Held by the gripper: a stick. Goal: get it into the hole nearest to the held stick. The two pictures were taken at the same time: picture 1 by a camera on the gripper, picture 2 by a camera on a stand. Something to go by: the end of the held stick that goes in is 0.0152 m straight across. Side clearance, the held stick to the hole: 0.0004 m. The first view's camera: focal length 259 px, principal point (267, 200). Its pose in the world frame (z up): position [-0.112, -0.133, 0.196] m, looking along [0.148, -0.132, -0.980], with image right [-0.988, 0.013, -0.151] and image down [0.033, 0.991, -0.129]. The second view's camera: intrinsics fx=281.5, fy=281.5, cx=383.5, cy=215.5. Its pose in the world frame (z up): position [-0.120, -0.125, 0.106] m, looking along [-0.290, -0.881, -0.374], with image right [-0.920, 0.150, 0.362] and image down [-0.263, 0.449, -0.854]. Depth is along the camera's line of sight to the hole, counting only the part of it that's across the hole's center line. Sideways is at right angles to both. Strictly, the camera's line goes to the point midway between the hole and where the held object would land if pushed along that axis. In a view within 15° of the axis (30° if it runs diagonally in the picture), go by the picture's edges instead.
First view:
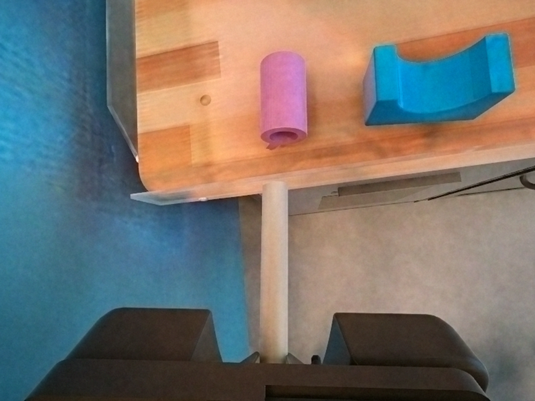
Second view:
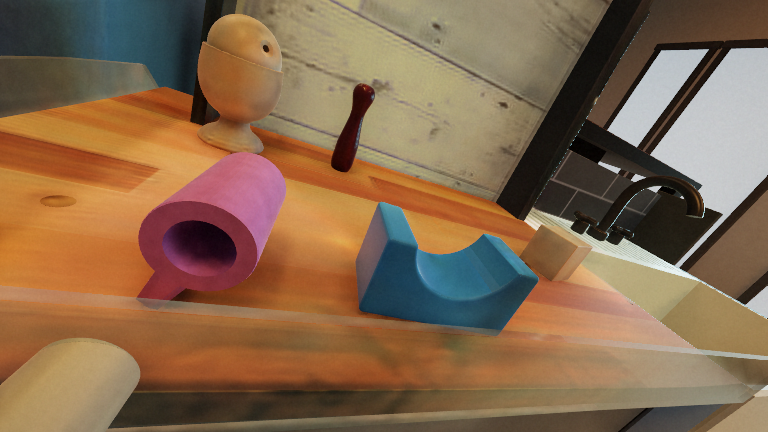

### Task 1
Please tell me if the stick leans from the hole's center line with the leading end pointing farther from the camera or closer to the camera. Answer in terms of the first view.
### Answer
farther
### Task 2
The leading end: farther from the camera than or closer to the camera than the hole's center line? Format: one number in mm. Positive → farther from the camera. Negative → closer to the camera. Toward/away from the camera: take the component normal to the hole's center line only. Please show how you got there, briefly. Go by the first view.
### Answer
The first view: leading end at (275, 183), hole at (283, 136)
The second view: leading end at (91, 368), hole at (200, 249)
Let g be the gap along the axis, d the offset away from the first view's camera, and s the offset to the right in the first view
s ≈ -5.2 mm
In the first view it looks 26.7 mm out along the axis: 0.93 g + 0.36 d + 0.01 s = 26.7
In the second view it looks 24.8 mm out along the axis: 0.64 g + 0.74 d - 0.21 s = 24.8
Solving: g = 24.6 mm, d = 10.8 mm
So: 10.8
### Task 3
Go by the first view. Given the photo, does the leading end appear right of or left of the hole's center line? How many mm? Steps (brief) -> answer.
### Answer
Leading end at (275, 183), hole at (283, 136)
Gap along the axis ≈ 24.4 mm
Pushed straight in, it lands at (274, 143)
Its miss has a component of 9.0 px left
Scale that way ≈ 1.72 px/mm
Offset = 9.0 / 1.72 = 5.2 mm
So: left, 5.2 mm
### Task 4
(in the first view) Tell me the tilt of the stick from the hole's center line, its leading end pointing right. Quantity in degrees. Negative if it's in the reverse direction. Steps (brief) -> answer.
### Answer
Leading end at (275, 183)
50 mm back along its center line: (273, 271)
If it were straight, that would be at (276, 270)
The difference has a component of 2.1 px left
At about 1.79 px/mm, that's 2.1 / 1.79 = 1.2 mm
Its rear end leans asin(1.2 / 50) = 1° that way, so its leading end points right
So: 1
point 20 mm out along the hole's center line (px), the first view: (284, 171)
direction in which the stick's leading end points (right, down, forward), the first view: [0.02, -0.98, 0.18]
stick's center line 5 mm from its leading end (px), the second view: (66, 397)
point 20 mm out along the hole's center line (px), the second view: (152, 311)
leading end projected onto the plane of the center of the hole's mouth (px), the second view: (167, 277)
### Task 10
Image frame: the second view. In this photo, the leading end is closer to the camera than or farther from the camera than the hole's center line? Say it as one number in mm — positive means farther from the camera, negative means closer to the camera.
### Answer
12.0
